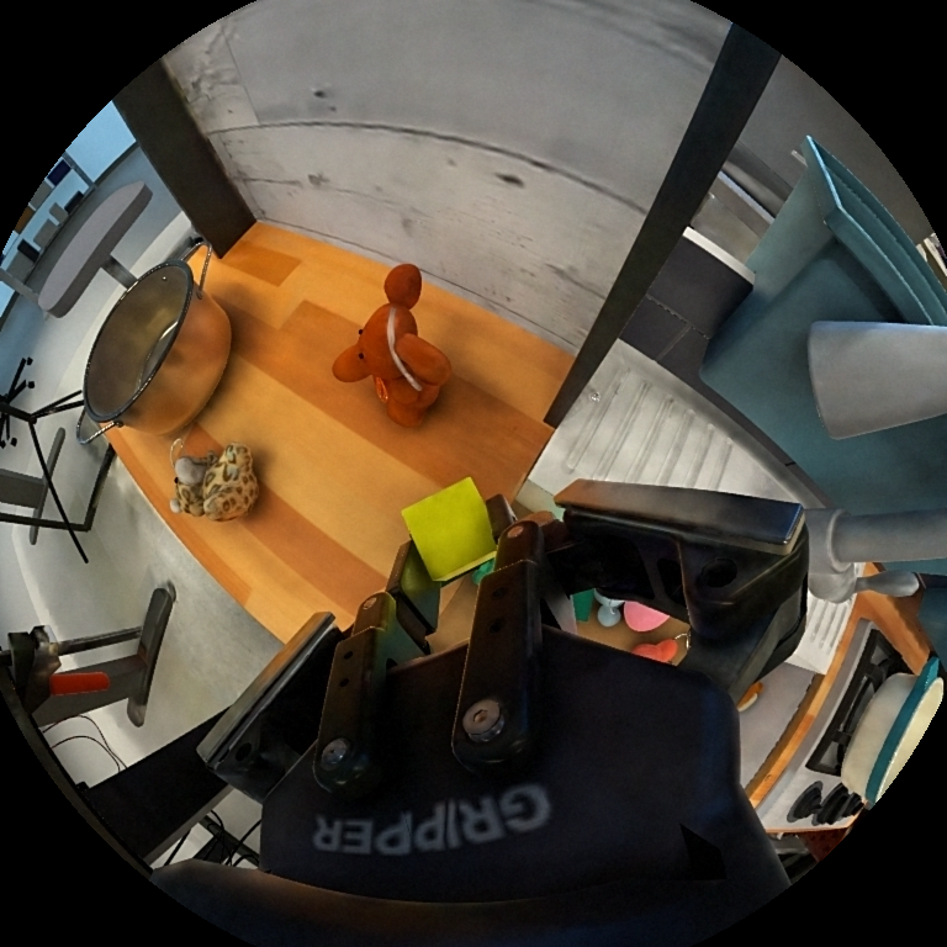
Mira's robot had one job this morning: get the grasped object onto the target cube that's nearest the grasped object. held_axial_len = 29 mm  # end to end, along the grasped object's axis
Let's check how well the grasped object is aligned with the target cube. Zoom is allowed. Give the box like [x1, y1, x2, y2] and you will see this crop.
[370, 480, 560, 670]
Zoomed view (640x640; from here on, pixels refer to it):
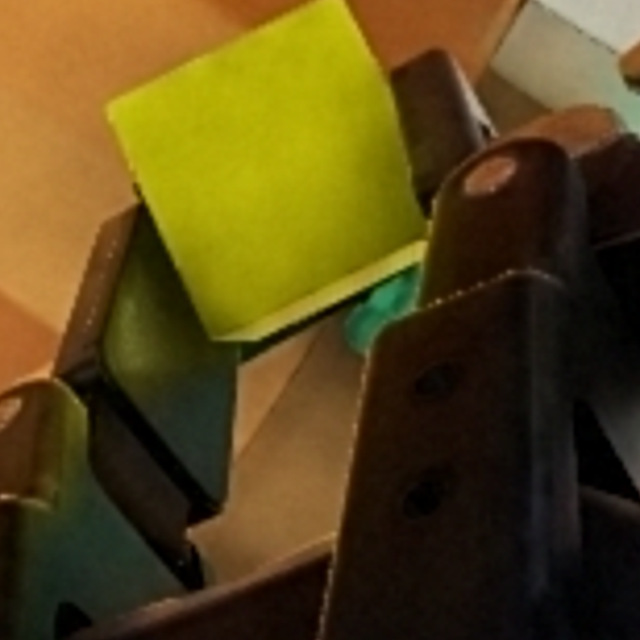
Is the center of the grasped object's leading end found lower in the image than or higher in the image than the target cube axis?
higher
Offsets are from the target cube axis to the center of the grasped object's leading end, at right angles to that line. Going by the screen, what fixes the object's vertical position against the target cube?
Bring it lower
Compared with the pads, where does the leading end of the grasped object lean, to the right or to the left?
left
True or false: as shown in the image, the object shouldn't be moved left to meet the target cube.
False
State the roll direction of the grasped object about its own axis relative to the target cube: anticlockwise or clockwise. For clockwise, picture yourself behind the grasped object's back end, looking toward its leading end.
clockwise
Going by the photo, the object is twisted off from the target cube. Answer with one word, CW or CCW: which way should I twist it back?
CCW
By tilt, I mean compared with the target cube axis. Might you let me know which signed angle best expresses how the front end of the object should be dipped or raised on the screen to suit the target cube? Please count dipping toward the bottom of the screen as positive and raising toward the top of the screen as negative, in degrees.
-7°
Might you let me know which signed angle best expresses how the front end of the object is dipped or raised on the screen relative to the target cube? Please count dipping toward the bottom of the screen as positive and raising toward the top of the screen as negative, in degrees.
+7°
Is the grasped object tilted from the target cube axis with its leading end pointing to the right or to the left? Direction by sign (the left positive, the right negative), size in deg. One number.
-4
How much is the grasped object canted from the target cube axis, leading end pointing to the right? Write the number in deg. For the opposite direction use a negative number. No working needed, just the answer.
4
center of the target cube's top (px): (273, 225)
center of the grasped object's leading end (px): (305, 195)
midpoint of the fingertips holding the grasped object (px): (303, 189)
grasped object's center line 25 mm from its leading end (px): (280, 168)
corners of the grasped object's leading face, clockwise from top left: (161, 147), (356, 50), (455, 242), (252, 342)
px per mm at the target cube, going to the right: 7.4
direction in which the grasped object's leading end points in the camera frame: [0.08, 0.29, 0.95]
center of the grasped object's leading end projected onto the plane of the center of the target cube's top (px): (307, 194)
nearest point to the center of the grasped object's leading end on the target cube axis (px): (270, 226)
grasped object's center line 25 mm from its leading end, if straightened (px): (293, 195)
